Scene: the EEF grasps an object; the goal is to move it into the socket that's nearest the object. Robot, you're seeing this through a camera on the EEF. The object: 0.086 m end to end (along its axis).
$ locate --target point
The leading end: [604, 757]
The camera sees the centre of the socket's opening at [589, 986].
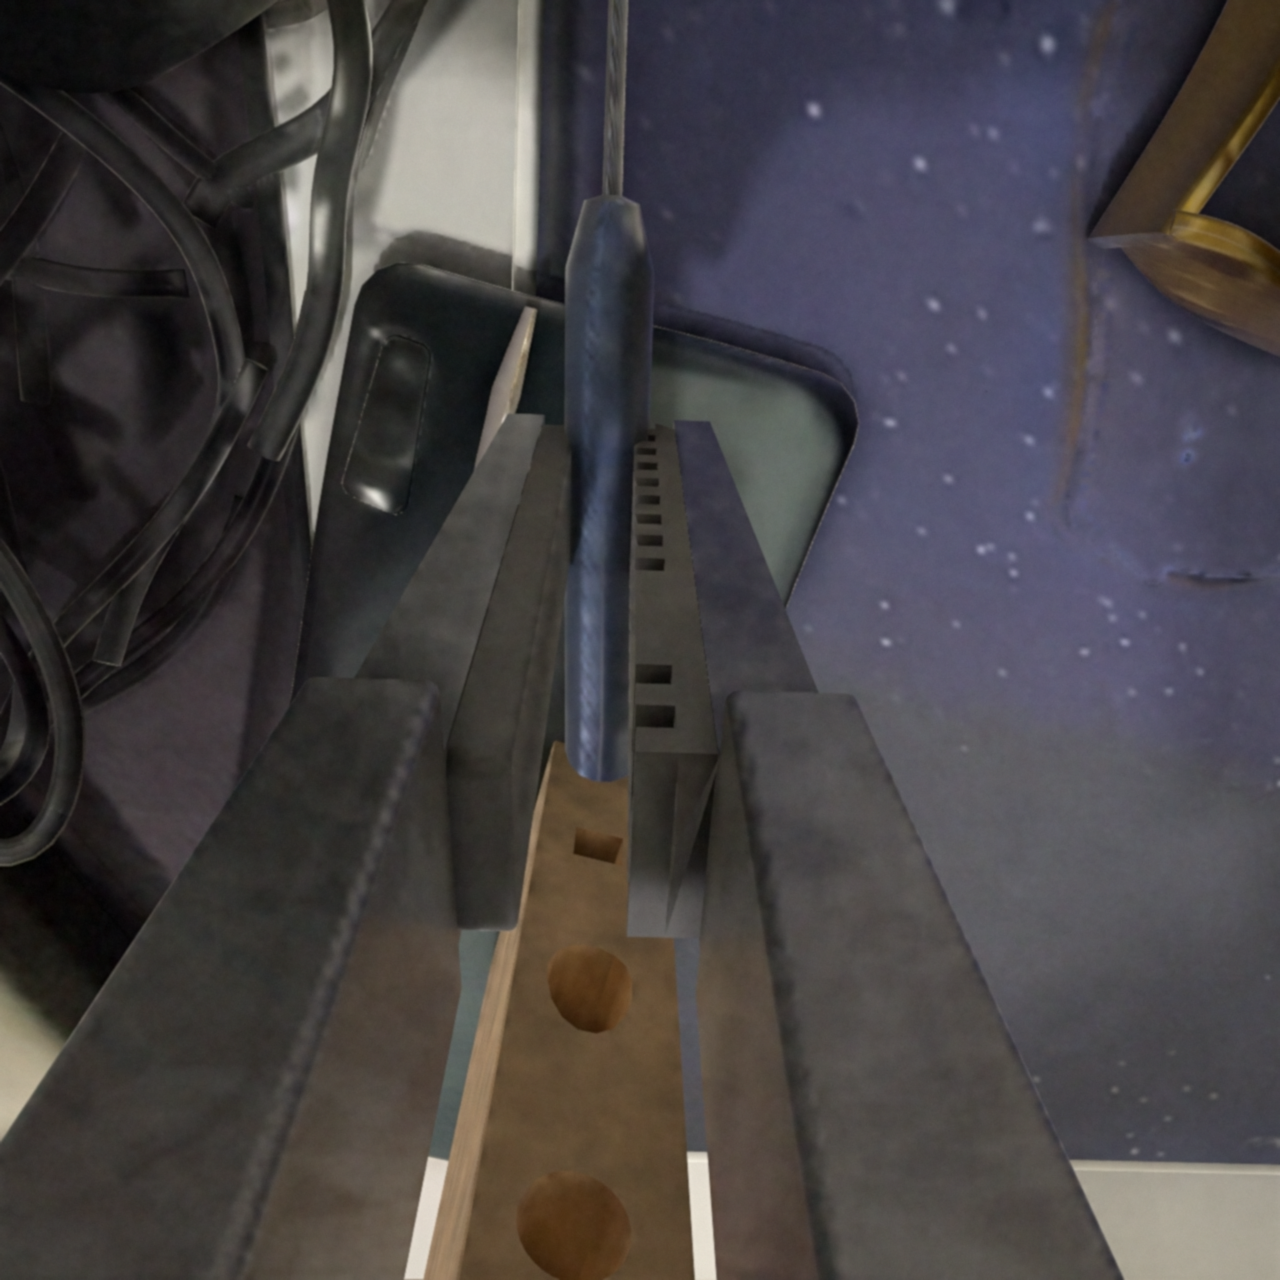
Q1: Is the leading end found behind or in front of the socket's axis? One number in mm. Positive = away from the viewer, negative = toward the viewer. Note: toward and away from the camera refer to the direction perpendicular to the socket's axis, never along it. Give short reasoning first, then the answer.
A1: Leading end at [604, 757], socket at [589, 986]
Gap along the axis ≈ 25.2 mm
Pushed straight in, it lands at [546, 944]
Its miss has a component of 26.8 px away from the viewer
Scale that way ≈ 5.8 px/mm
Offset = 26.8 / 5.8 = 4.6 mm
So: 4.6
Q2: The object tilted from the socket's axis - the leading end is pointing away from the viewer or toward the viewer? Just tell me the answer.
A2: Away
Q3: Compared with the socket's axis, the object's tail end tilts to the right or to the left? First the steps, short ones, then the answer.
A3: Leading end at [604, 757]
50 mm back along its center line: [612, 256]
If it were straight, that would be at [750, 279]
The difference has a component of 135.1 px to the left
At about 11.21 px/mm, that's 135.1 / 11.21 = 12.1 mm
Its tail end leans asin(12.1 / 50) = 14° that way, so its leading end points to the right
So: Left
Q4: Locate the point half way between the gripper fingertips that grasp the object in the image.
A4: [607, 481]
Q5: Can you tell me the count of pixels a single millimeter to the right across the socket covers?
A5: 9.0
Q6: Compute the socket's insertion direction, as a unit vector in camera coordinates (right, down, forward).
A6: [-0.28, 0.90, 0.33]
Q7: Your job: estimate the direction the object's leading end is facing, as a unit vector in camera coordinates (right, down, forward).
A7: [-0.03, 0.93, 0.37]
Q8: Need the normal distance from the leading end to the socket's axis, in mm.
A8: 7.7 mm
